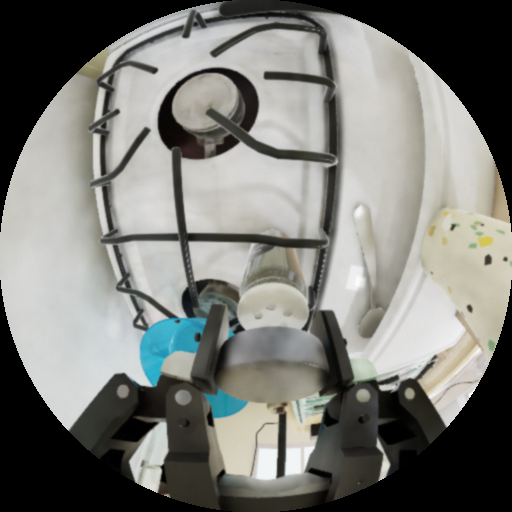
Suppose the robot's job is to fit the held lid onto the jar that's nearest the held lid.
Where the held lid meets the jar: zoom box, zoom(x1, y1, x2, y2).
zoom(190, 250, 350, 410)
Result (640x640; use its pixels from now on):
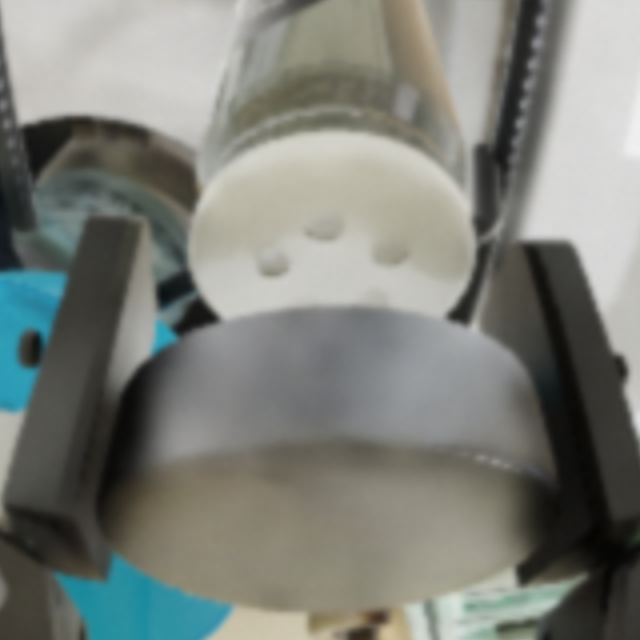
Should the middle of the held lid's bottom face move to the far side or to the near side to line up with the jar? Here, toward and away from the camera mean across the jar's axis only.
Far side
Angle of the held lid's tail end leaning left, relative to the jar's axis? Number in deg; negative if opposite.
-1
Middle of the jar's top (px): [332, 272]
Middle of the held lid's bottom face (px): [327, 434]
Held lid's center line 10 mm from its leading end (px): [328, 517]
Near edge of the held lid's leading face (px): [328, 299]
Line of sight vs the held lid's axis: 58°
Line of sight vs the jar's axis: 45°
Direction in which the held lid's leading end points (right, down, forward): [0.05, -0.42, 0.90]
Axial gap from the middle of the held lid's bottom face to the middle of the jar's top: 27.2 mm
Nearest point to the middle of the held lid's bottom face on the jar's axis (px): [331, 445]
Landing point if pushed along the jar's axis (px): [329, 260]
